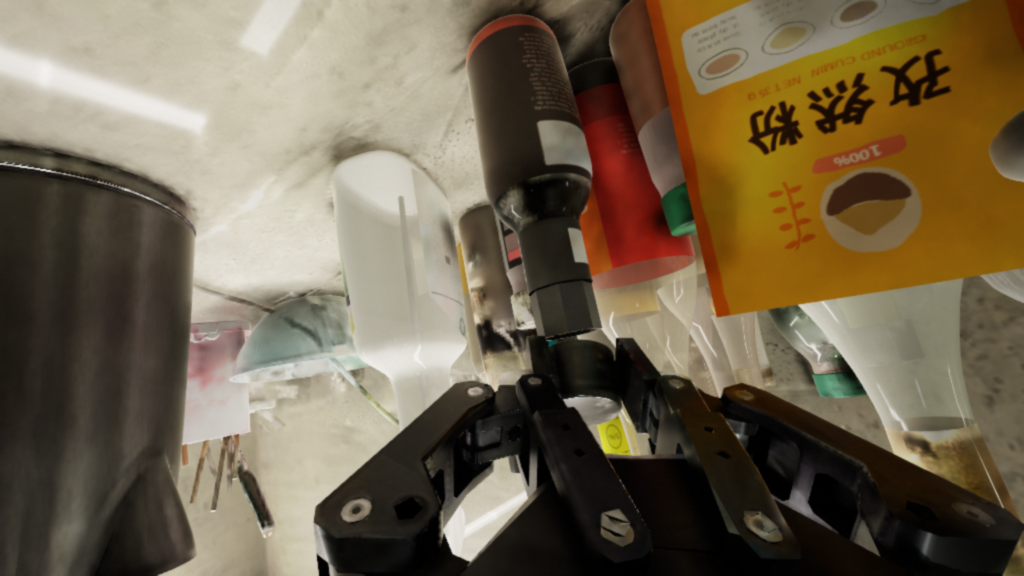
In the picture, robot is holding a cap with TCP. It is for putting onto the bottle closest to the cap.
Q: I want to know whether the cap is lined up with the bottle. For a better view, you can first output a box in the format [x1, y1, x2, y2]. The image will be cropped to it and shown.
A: [500, 320, 630, 450]
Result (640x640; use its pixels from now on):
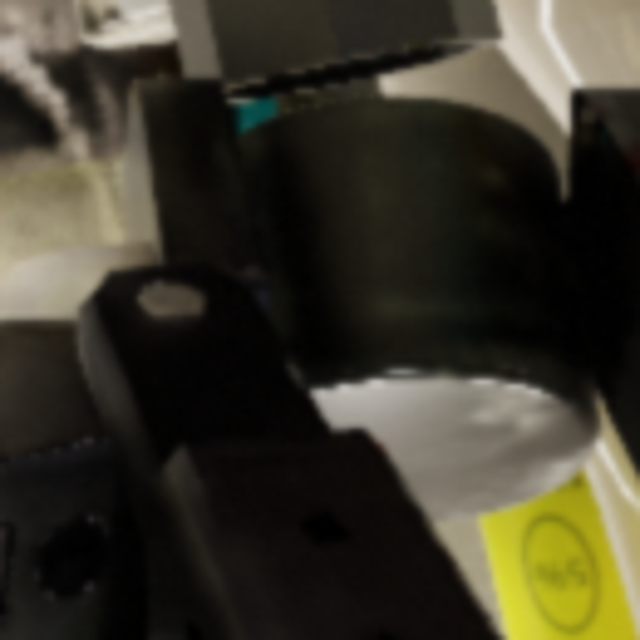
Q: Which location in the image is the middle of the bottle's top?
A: (344, 72)
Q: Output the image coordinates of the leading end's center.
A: (371, 193)
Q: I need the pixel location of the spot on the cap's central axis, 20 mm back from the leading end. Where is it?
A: (398, 405)
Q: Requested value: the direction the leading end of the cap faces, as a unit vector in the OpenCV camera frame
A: [-0.01, -0.77, 0.64]
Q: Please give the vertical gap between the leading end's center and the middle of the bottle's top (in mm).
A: 11 mm
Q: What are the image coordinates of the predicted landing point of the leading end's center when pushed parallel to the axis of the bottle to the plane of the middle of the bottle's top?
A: (345, 74)
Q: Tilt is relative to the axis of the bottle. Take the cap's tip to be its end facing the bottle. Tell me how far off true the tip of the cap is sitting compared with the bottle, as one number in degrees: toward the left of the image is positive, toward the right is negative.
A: -5°
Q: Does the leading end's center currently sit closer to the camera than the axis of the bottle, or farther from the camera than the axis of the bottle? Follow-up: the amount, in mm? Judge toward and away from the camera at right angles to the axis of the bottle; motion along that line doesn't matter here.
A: Unclear from this view: probably between 13 mm closer and 11 mm farther. A closer look or another angle would help.
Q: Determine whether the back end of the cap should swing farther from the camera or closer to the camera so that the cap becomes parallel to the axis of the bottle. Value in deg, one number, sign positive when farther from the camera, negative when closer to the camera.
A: 28
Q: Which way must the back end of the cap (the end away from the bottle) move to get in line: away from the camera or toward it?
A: Away from the camera
